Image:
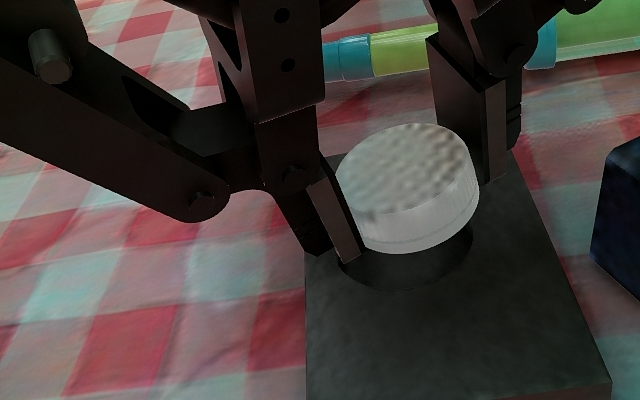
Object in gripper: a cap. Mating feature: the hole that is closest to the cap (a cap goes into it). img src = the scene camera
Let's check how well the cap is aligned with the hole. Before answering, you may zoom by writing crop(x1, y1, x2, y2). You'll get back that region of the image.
crop(290, 30, 610, 350)
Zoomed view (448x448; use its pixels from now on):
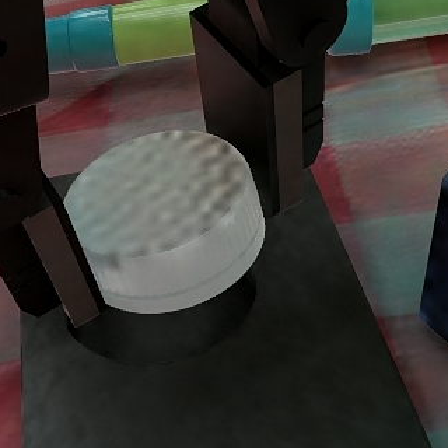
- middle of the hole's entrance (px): (155, 287)
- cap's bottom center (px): (169, 241)
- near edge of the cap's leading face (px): (183, 309)
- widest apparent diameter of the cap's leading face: 190 px
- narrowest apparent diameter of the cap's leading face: 128 px
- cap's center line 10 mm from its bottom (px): (155, 203)
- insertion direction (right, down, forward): [0.22, 0.74, 0.64]
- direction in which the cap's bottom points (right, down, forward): [0.34, 0.70, 0.63]
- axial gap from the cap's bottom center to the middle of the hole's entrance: 14.7 mm
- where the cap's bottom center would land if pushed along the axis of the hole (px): (179, 296)
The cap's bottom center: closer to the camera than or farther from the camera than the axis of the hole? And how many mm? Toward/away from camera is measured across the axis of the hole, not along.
closer, 3.6 mm
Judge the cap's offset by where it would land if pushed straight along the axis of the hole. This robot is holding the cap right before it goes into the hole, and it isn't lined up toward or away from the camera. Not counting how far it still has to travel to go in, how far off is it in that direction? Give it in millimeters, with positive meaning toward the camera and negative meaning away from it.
+3.6 mm
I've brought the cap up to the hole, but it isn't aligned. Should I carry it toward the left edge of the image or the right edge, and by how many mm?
The left edge, 4.3 mm
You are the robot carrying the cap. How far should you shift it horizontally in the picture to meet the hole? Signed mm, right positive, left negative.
-4.3 mm
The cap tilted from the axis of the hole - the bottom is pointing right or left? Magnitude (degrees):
right, 7°
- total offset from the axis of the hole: 5.6 mm
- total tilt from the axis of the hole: 7°
